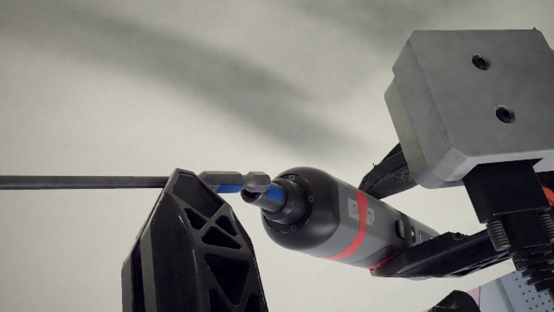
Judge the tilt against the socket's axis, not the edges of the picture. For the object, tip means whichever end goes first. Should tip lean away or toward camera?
away
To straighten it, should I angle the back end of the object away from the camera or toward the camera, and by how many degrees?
Toward the camera, 9 degrees
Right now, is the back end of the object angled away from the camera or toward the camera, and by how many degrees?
Away from the camera, 9 degrees
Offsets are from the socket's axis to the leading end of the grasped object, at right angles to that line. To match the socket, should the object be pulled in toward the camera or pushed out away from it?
Pushed out
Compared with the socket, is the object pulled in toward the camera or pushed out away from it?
Pulled in
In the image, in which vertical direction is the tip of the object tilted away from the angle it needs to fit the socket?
Up
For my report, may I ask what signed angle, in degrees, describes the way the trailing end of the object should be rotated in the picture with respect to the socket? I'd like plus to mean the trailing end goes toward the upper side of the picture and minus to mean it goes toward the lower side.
+17°
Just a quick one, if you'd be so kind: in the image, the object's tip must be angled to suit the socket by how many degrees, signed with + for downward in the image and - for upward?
+17°
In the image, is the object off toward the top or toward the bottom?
Top
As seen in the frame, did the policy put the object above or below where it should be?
Above
